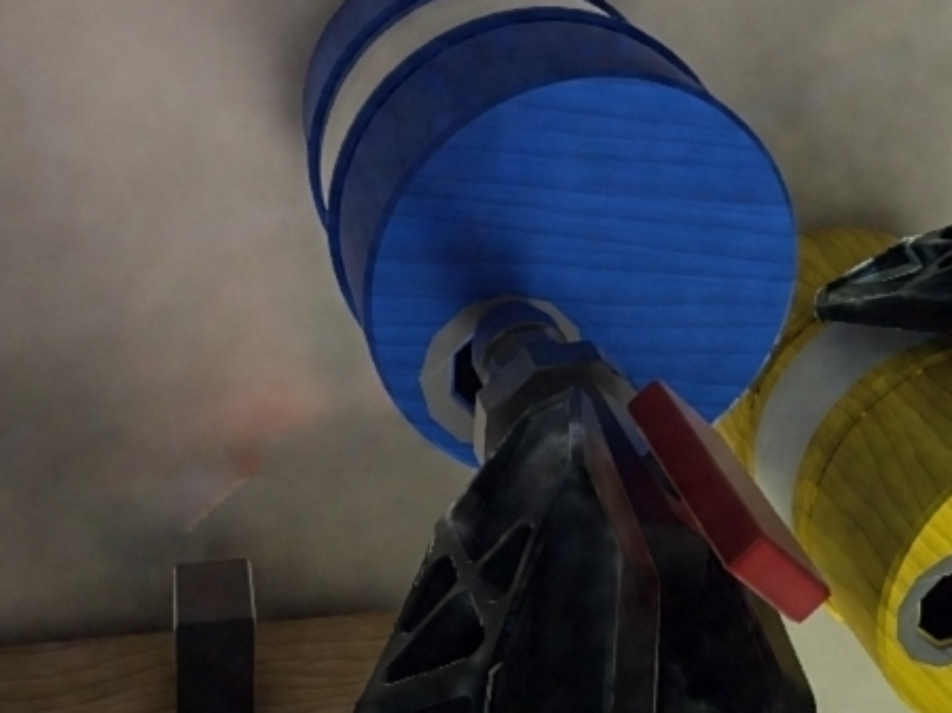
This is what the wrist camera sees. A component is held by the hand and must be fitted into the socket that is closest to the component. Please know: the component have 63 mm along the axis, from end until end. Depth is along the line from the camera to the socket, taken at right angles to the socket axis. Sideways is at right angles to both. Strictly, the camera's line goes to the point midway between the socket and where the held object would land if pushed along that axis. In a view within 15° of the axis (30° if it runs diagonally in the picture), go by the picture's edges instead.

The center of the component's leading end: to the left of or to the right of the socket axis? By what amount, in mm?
2.9 mm right
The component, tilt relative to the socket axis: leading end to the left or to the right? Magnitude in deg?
1 degree left
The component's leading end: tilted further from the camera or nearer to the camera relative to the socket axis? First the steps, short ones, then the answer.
Leading end at (508, 332)
50 mm back along its center line: (643, 578)
If it were straight, that would be at (620, 544)
The difference has a component of 42.1 px further from the camera
At about 8.04 px/mm, that's 42.1 / 8.04 = 5.2 mm
Its back end leans asin(5.2 / 50) = 6° that way, so its leading end points nearer to the camera
Final answer: Nearer
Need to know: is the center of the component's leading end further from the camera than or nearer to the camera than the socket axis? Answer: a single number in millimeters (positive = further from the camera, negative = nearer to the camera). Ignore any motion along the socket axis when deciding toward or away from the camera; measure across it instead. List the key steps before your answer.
Leading end at (508, 332), socket at (504, 372)
Gap along the axis ≈ 2.2 mm
Pushed straight in, it lands at (505, 325)
Its miss has a component of 42.0 px nearer to the camera
Scale that way ≈ 6.63 px/mm
Offset = 42.0 / 6.63 = 6.3 mm
Final answer: -6.3
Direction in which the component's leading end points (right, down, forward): [-0.33, -0.44, 0.84]
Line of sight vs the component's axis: 34 degrees
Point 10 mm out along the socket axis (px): (521, 407)
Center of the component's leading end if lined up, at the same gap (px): (508, 380)
